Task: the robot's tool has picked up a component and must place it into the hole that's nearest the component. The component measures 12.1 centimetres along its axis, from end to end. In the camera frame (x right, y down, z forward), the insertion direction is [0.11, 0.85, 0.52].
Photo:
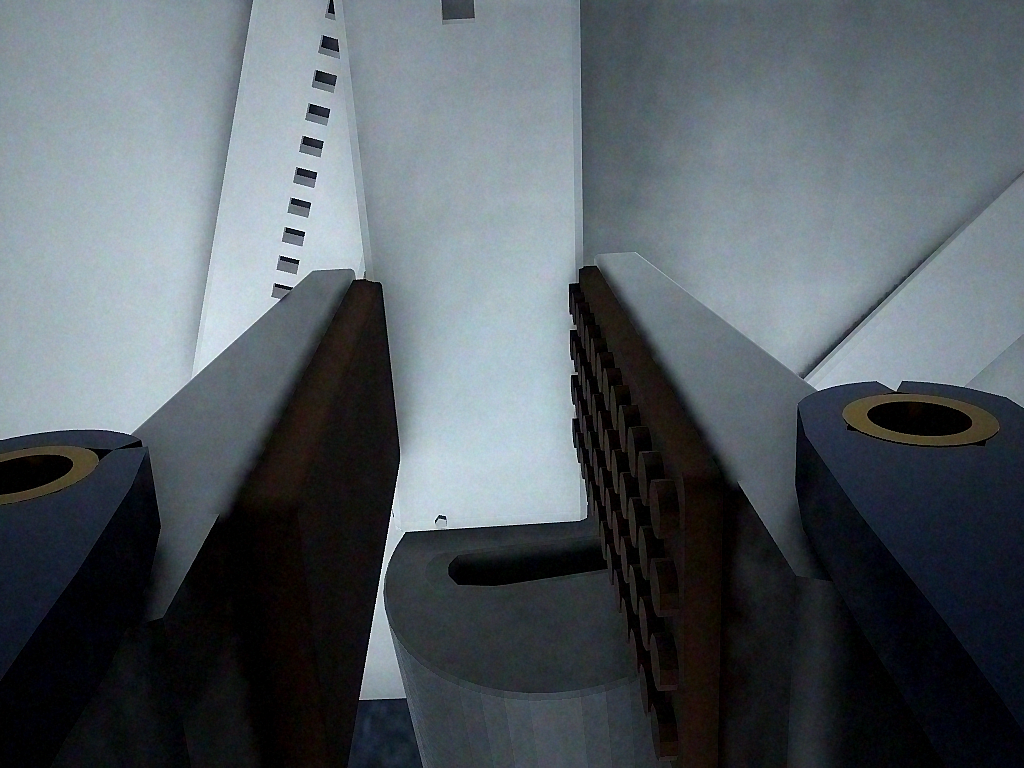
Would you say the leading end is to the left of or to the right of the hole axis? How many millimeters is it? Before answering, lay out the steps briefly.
Leading end at [491, 522], hole at [550, 561]
Gap along the axis ≈ 2.3 mm
Pushed straight in, it lands at [493, 537]
Its miss has a component of 52.8 px to the left
Scale that way ≈ 8.87 px/mm
Offset = 52.8 / 8.87 = 6.0 mm
Answer: 6.0 mm left

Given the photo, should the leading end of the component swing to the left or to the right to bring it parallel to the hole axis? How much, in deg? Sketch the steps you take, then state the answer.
Leading end at [491, 522]
50 mm back along its center line: [461, 66]
If it were straight, that would be at [423, 78]
The difference has a component of 39.2 px to the right
At about 11.23 px/mm, that's 39.2 / 11.23 = 3.5 mm
Its rear end leans asin(3.5 / 50) = 4° that way, so its leading end points to the left
Answer: 4° right

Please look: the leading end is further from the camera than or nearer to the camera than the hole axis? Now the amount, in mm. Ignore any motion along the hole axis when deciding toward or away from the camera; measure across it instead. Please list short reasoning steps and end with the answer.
Leading end at [491, 522], hole at [550, 561]
Gap along the axis ≈ 2.3 mm
Pushed straight in, it lands at [493, 537]
Its miss has a component of 31.4 px further from the camera
Scale that way ≈ 5.87 px/mm
Offset = 31.4 / 5.87 = 5.3 mm
Answer: 5.3 mm further

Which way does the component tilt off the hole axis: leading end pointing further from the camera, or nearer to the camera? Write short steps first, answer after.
If it were straight, the component would be seen about 51° from end-on
It's seen about 55° from end-on
Its rear end leans 55 - 51 = 4° further from the camera, so its leading end points nearer to the camera
Answer: Nearer

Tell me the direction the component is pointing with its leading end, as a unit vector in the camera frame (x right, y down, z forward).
[0.04, 0.89, 0.45]

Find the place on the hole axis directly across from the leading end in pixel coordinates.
[548, 545]

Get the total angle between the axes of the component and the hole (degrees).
6
